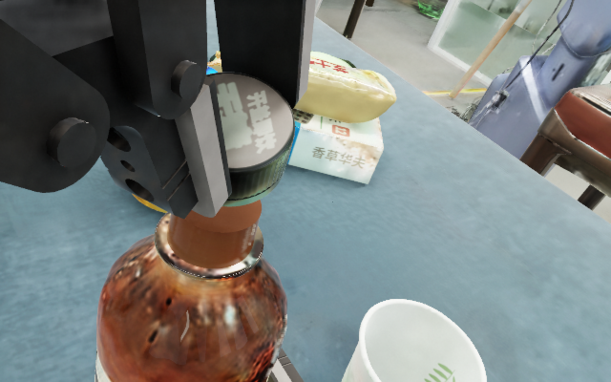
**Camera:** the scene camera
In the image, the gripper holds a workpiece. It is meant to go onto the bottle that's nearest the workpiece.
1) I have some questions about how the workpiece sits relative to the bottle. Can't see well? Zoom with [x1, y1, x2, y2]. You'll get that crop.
[140, 40, 380, 280]
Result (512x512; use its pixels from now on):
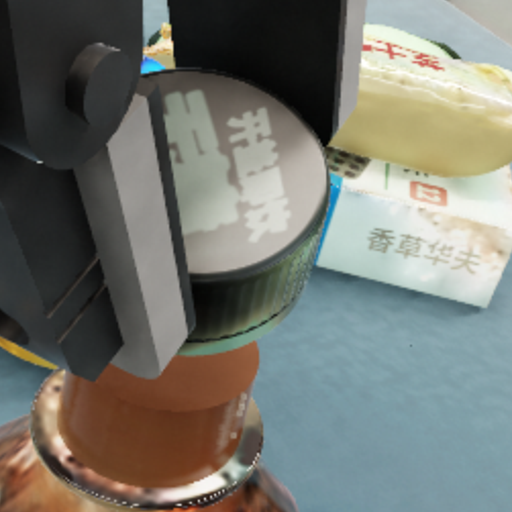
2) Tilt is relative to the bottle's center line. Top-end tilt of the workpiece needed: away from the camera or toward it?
The top end needs tilting 22.3° away from the camera.
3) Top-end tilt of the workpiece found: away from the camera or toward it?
The top end is tilted 22.3° toward the camera.
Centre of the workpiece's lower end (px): [189, 246]
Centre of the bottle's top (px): [167, 344]
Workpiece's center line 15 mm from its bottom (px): [192, 172]
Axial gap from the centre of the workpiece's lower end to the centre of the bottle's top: 16.5 mm
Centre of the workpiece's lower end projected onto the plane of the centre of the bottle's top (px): [170, 345]
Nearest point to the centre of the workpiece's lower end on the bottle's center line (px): [186, 245]
